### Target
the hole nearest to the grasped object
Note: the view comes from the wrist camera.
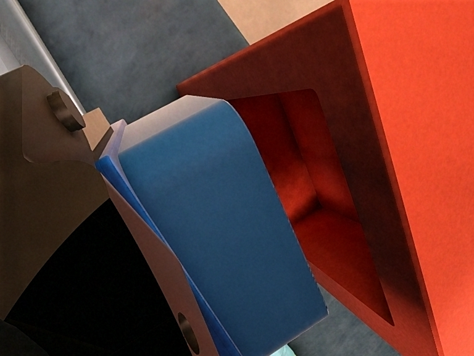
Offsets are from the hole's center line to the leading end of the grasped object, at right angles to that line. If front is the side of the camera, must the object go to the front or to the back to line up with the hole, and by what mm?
To the back, 4.7 mm.
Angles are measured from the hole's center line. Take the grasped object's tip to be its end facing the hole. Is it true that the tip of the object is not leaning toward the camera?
No
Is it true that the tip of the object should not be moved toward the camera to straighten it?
Yes
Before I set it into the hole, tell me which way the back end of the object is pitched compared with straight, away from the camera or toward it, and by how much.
Away from the camera by 4°
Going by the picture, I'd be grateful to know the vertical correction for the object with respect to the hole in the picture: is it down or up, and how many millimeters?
Down, 7.1 mm
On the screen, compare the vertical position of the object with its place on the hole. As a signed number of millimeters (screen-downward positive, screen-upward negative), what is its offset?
-7.1 mm
